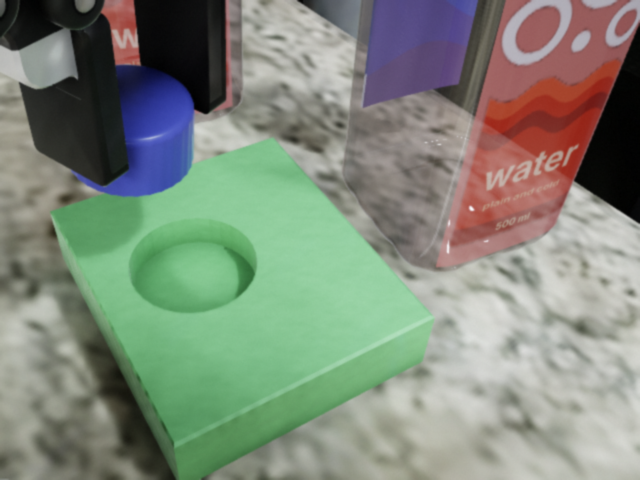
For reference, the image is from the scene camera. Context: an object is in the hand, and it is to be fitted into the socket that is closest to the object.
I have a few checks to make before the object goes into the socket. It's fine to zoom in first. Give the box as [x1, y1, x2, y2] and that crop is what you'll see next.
[0, 40, 330, 370]
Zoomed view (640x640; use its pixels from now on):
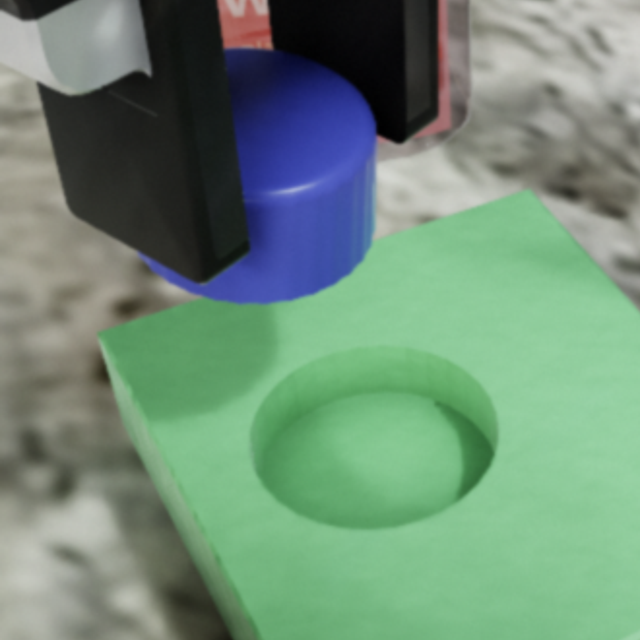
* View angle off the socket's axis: 42°
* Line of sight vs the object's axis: 48°
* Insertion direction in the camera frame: [-0.06, 0.69, 0.72]
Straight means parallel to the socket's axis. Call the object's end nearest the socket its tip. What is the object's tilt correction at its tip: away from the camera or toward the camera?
The tip needs 3° toward the camera.
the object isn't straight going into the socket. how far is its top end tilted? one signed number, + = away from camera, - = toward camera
-3°
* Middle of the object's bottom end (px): [253, 219]
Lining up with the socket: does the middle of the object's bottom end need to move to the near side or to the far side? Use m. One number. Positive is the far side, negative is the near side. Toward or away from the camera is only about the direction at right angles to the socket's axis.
-0.0119
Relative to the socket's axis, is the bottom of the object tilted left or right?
Left
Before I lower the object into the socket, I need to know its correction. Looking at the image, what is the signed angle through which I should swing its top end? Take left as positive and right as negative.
6°
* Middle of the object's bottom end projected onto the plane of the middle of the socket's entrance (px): [281, 383]
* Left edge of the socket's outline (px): [248, 449]
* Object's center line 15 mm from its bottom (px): [251, 126]
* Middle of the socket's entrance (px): [375, 432]
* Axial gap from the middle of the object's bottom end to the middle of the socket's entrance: 0.0305 m
